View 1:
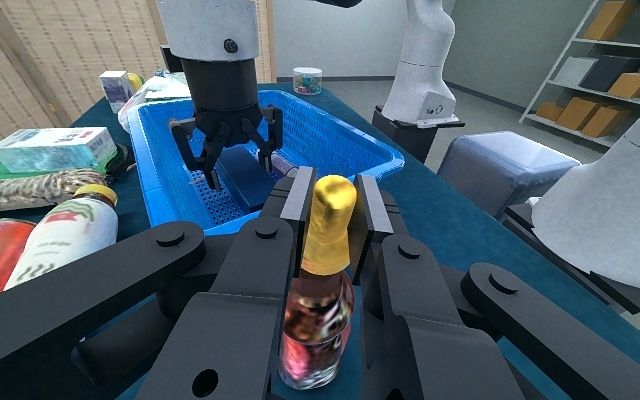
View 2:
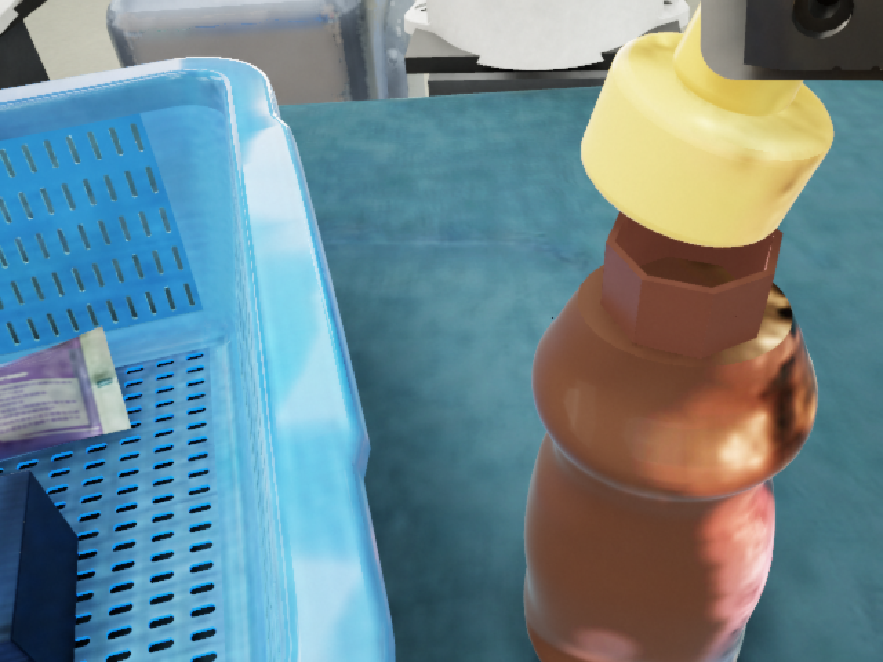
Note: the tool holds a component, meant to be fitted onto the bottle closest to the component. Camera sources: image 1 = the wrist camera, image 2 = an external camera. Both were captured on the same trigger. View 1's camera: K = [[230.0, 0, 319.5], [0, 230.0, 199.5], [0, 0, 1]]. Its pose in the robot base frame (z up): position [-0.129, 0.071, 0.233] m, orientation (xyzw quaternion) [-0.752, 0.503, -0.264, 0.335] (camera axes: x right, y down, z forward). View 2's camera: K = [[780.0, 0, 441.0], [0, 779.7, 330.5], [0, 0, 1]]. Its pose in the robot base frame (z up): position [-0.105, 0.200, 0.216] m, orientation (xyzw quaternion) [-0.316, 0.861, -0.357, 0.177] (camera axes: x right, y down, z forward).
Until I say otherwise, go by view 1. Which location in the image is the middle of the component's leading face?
(322, 241)
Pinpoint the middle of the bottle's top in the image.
(314, 258)
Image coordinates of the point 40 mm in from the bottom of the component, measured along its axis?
(333, 198)
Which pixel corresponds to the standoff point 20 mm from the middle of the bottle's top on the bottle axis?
(316, 232)
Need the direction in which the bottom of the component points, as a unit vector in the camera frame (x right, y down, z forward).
[-0.10, 0.55, 0.83]
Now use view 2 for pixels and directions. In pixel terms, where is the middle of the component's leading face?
(677, 182)
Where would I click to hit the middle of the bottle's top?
(694, 237)
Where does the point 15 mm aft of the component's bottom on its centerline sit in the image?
(717, 105)
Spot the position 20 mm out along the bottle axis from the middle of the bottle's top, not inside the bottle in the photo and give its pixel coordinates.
(713, 133)
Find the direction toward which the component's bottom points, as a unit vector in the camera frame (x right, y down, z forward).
[-0.20, 0.67, 0.72]
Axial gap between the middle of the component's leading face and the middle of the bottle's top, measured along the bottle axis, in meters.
0.0083 m
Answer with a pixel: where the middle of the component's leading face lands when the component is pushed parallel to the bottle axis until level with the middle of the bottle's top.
(671, 222)
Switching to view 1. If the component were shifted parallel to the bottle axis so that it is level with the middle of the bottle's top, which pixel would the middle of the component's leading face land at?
(321, 251)
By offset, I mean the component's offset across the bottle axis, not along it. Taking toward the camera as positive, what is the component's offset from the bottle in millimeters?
-4.8 mm
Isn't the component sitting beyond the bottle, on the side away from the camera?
Yes
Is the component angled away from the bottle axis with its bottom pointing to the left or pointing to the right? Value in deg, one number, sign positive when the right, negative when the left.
-3
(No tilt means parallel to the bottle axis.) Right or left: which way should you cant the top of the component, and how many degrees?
Left, 3 degrees
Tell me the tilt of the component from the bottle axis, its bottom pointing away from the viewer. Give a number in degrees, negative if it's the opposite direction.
16
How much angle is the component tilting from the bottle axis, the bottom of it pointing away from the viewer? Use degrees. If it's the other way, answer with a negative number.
16
